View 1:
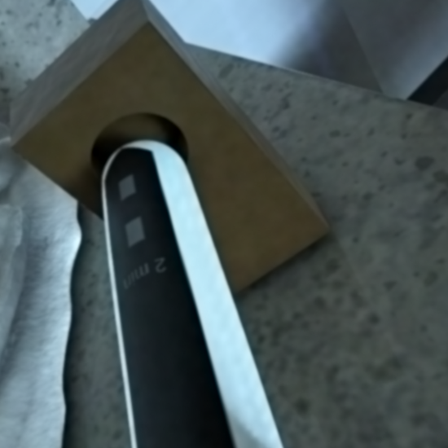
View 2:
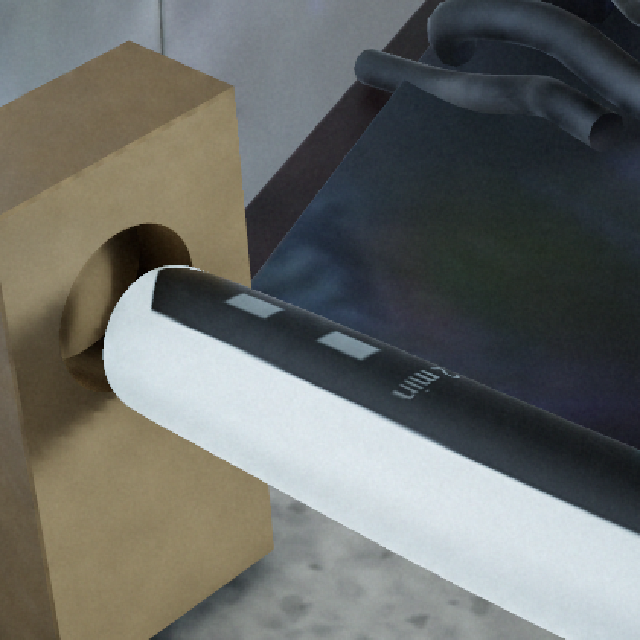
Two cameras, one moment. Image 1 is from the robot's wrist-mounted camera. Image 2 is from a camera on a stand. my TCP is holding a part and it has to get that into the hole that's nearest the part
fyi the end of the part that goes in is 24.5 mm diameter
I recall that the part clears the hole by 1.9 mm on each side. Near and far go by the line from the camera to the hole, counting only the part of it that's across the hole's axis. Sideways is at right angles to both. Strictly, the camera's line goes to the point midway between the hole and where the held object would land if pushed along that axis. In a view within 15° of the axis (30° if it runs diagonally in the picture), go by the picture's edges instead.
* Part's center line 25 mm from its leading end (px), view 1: [155, 227]
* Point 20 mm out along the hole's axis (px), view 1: [150, 200]
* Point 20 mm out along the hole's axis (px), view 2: [217, 358]
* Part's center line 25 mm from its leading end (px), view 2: [271, 385]

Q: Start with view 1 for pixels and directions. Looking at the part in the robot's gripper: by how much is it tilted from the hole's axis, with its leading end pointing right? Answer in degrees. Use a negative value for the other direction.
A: 1
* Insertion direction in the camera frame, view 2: [-0.68, -0.36, 0.64]
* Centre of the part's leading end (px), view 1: [144, 176]
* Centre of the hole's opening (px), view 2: [128, 308]
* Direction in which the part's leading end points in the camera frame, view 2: [-0.69, -0.28, 0.67]

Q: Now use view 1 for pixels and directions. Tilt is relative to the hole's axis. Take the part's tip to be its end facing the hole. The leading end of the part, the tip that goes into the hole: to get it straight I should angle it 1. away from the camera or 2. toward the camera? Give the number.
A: 2

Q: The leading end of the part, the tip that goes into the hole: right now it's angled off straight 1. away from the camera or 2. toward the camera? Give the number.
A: 1
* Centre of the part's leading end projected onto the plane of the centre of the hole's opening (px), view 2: [124, 318]
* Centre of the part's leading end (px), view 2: [154, 334]
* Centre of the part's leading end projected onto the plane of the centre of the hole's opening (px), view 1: [140, 162]
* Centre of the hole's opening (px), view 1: [140, 157]

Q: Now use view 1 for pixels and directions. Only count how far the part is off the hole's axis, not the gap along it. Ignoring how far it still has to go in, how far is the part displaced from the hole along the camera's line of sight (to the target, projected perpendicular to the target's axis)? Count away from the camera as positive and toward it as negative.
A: +1.6 mm

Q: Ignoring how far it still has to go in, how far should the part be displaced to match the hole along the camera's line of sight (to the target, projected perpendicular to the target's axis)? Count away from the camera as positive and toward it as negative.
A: -1.6 mm
